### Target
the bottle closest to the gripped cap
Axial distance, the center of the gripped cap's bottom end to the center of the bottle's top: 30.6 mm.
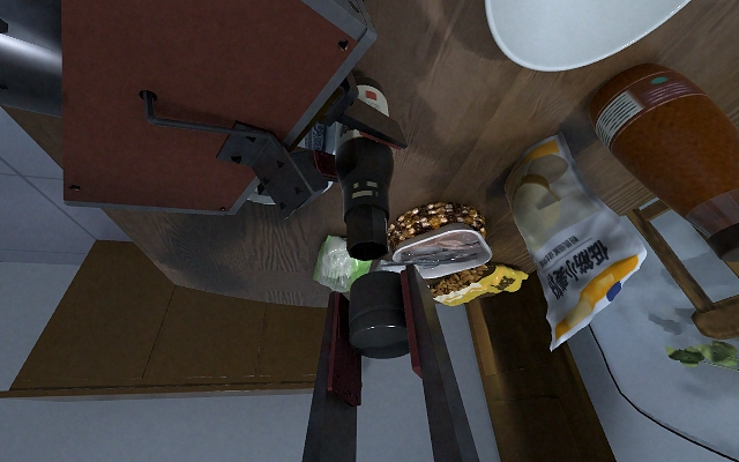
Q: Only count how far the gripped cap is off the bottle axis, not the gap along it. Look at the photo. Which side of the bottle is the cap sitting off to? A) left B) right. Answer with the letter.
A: B
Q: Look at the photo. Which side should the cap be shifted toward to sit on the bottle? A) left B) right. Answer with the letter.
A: A
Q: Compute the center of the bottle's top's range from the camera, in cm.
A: 16.6 cm
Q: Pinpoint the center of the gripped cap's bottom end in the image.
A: [381, 291]
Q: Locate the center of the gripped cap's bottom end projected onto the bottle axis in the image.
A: [370, 301]
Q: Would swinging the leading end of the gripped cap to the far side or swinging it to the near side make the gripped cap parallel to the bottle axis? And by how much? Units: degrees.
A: near side, 14.9°
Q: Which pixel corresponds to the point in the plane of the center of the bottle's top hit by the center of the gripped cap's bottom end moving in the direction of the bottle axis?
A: [378, 237]
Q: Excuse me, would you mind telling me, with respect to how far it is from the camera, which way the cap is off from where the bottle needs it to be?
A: Too near the camera
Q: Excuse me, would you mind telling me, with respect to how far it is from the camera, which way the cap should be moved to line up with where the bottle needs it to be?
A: Farther from the camera
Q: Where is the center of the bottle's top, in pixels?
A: [368, 251]
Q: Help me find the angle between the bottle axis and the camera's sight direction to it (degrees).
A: 61.1°
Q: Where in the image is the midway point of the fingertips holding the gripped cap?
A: [380, 293]
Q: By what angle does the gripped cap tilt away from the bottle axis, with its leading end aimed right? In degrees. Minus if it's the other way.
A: 0.5
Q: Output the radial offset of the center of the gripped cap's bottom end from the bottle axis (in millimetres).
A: 15.9 mm
